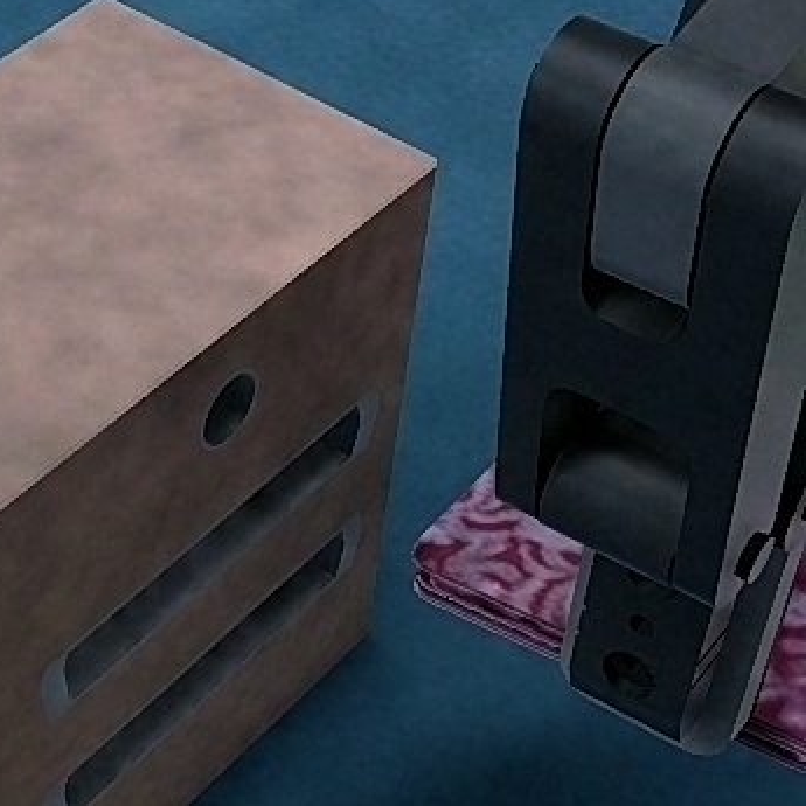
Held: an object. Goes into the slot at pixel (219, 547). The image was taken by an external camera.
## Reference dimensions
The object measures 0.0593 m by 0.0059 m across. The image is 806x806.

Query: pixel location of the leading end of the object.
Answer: (515, 454)
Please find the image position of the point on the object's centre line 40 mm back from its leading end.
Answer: (794, 568)
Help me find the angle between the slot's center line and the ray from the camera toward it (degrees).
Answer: 66.3°
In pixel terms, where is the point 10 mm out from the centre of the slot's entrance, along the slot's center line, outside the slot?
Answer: (277, 583)
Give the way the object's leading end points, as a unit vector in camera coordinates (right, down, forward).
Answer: [-0.78, -0.37, 0.51]
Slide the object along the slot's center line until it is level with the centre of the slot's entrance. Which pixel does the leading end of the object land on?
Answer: (364, 371)
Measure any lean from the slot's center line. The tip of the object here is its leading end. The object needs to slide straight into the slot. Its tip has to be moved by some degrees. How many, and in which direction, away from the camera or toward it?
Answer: 2.7 degrees, toward the camera.
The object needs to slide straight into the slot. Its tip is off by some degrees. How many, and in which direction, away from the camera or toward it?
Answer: 2.7 degrees, away from the camera.
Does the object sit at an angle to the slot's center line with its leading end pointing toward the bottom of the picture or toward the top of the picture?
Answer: down
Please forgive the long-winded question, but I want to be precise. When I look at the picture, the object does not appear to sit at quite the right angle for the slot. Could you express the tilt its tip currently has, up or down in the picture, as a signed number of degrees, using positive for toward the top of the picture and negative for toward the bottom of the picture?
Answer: -6.5°
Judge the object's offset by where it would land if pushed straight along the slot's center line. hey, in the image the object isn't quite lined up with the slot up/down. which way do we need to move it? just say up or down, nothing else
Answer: down
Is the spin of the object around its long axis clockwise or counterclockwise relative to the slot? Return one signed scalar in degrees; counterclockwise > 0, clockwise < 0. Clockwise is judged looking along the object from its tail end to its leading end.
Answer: -1.3
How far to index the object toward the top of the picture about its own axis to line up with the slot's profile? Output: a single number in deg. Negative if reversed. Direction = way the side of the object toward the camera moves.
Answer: -1.3
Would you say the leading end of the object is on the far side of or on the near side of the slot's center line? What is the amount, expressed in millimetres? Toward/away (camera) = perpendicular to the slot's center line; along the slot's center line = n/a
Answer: far side, 12 mm
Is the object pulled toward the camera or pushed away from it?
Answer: pushed
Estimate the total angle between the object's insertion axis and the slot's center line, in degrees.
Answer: 7.0°
